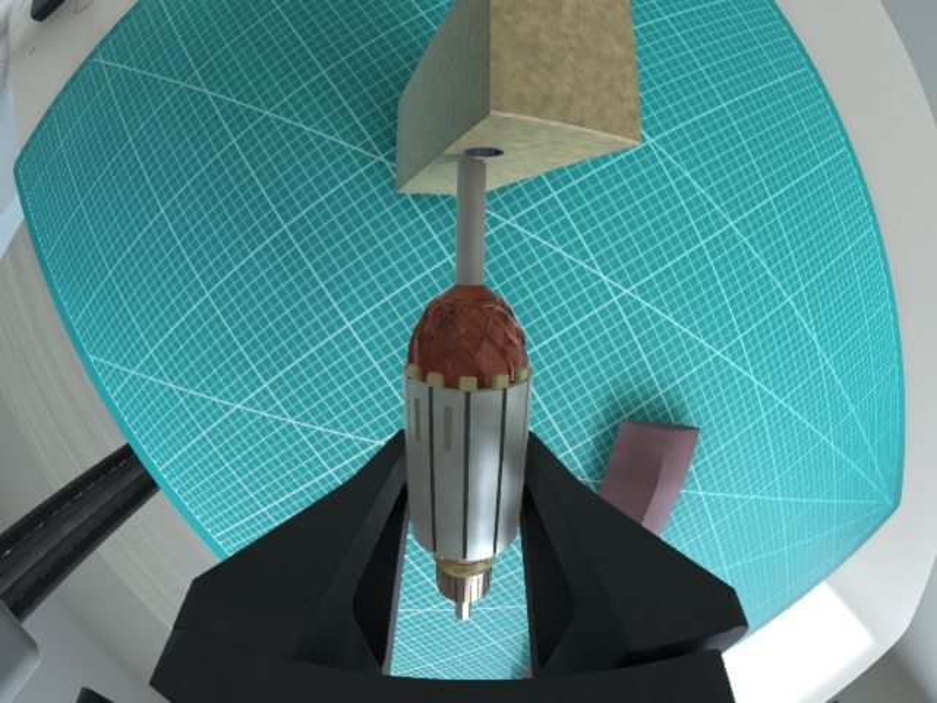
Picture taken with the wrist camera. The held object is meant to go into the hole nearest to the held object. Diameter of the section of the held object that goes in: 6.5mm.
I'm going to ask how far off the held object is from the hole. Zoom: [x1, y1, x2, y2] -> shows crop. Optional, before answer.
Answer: [370, 120, 540, 290]
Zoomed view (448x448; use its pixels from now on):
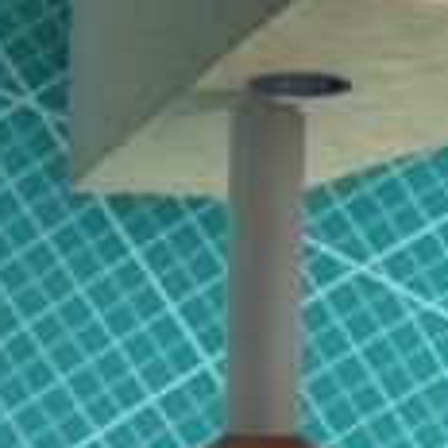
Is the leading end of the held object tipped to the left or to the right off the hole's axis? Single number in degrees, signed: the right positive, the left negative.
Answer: 0
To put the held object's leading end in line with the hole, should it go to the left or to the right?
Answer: Right
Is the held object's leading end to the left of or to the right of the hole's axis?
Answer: Left
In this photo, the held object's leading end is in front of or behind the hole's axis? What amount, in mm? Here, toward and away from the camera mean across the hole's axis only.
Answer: 2.0 mm behind
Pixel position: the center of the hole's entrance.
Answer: [299, 85]
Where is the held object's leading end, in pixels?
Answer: [267, 106]
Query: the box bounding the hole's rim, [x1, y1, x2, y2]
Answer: [246, 72, 352, 97]
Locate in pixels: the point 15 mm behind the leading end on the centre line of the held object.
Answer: [264, 276]
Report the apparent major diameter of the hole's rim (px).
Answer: 106
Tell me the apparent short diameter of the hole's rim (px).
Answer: 25
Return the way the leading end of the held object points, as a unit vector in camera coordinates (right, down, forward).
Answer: [0.02, -0.96, -0.28]
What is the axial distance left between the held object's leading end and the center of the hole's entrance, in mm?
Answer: 1.5
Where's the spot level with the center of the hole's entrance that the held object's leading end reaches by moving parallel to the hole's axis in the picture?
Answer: [268, 90]
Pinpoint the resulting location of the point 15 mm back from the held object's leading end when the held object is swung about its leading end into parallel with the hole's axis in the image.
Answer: [265, 276]
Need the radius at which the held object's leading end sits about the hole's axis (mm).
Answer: 3.3
